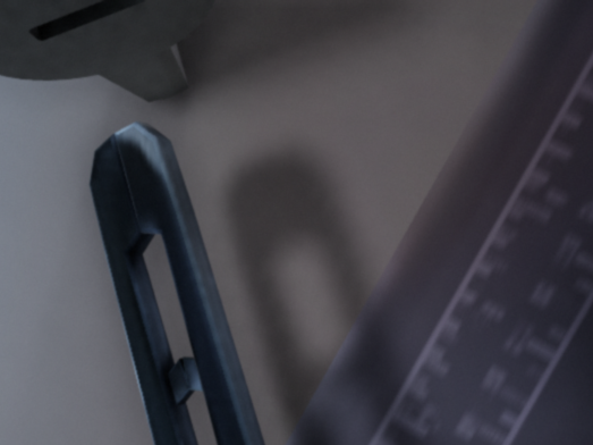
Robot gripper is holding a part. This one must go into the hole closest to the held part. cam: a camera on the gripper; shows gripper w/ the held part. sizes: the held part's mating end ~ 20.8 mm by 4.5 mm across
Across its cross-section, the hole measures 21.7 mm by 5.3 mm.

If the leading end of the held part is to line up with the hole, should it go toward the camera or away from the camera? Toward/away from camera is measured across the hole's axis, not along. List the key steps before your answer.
Leading end at (121, 133), hole at (87, 15)
Gap along the axis ≈ 17.4 mm
Pushed straight in, it lands at (98, 51)
Its miss has a component of 38.0 px away from the camera
Scale that way ≈ 2.61 px/mm
Offset = 38.0 / 2.61 = 14.6 mm
Answer: Toward
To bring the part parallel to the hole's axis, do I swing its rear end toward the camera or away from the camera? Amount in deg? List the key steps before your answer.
Leading end at (121, 133)
50 mm back along its center line: (190, 382)
If it were straight, that would be at (188, 383)
The difference has a component of 1.2 px toward the camera
At about 0.78 px/mm, that's 1.2 / 0.78 = 1.5 mm
Its rear end leans asin(1.5 / 50) = 2° that way, so its leading end points away from the camera
Answer: 2° away
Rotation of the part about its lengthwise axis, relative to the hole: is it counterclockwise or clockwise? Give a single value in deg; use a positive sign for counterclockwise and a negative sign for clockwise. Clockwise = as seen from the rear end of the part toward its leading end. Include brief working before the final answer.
Across its leading end, its midline runs from (98, 149) to (143, 117)
Matched to the hole, that would run from (89, 146) to (152, 121)
So it's rolled about 27° counterclockwise
Answer: 27
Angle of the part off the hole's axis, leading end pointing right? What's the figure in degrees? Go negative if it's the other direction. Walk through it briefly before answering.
Leading end at (121, 133)
50 mm back along its center line: (190, 382)
If it were straight, that would be at (188, 383)
The difference has a component of 2.2 px right
At about 5.52 px/mm, that's 2.2 / 5.52 = 0.4 mm
Its rear end leans asin(0.4 / 50) = 0° that way
Answer: 0
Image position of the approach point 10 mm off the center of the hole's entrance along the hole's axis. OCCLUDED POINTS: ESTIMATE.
(101, 65)
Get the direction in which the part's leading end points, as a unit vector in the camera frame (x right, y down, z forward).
[-0.29, -0.94, 0.19]
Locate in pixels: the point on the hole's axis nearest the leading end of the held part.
(111, 103)
